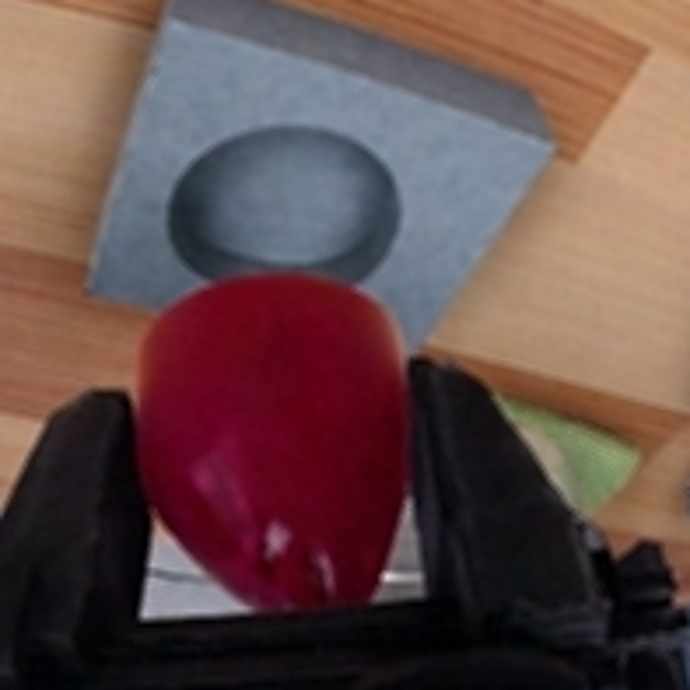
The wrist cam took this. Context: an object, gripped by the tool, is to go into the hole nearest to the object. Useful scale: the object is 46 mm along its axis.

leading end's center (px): x=270, y=364
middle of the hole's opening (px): x=284, y=222
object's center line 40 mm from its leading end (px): x=280, y=599
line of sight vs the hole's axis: 39.6°
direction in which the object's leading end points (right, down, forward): [-0.02, -0.80, 0.59]
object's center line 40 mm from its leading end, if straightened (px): x=275, y=593
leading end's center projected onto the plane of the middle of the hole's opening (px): x=267, y=225
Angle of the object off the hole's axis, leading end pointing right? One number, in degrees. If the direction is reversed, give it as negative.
-1.0
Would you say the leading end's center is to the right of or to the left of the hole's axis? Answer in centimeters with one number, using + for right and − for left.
-0.3
